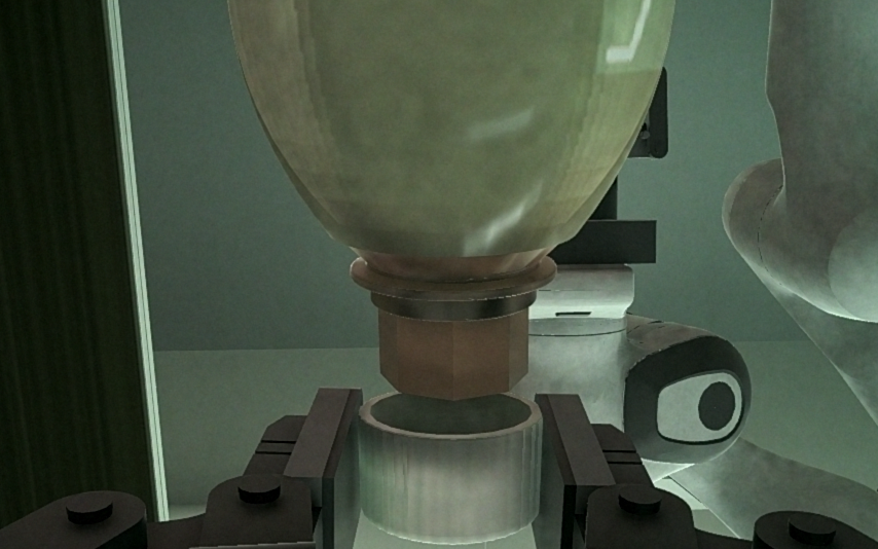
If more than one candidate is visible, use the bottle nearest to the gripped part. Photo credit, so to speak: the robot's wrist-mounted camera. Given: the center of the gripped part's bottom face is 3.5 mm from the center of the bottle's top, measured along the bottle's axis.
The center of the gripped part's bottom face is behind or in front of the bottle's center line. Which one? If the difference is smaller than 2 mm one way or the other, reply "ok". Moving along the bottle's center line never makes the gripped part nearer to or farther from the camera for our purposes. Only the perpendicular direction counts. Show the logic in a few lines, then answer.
Leading end at [450, 409], bottle at [454, 372]
Gap along the axis ≈ 3.5 mm
Pushed straight on, it lands at [450, 388]
Its miss has a component of 15.4 px toward the viewer
Scale that way ≈ 2.28 px/mm
Offset = 15.4 / 2.28 = 6.8 mm
Answer: in front
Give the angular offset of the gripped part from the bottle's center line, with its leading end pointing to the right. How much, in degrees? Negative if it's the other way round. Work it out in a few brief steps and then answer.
Leading end at [450, 409]
10 mm back along its center line: [450, 471]
If it were straight, that would be at [451, 468]
The difference has a component of 0.7 px to the left
At about 6.39 px/mm, that's 0.7 / 6.39 = 0.1 mm
Its rear end leans asin(0.1 / 10) = 1° that way, so its leading end points to the right
Answer: 1
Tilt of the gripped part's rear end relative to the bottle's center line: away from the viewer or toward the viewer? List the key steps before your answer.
Leading end at [450, 409]
10 mm back along its center line: [450, 471]
If it were straight, that would be at [451, 468]
The difference has a component of 3.1 px toward the viewer
At about 2.86 px/mm, that's 3.1 / 2.86 = 1.1 mm
Its rear end leans asin(1.1 / 10) = 6° that way, so its leading end points away from the viewer
Answer: toward
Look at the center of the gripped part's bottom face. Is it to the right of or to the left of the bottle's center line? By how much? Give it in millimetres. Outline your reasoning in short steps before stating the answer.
Leading end at [450, 409], bottle at [454, 372]
Gap along the axis ≈ 3.5 mm
Pushed straight on, it lands at [450, 388]
Its miss has a component of 3.9 px to the left
Scale that way ≈ 6.39 px/mm
Offset = 3.9 / 6.39 = 0.6 mm
Answer: left, 0.6 mm
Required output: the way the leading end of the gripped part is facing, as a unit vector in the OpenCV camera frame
[0.00, -0.99, -0.17]
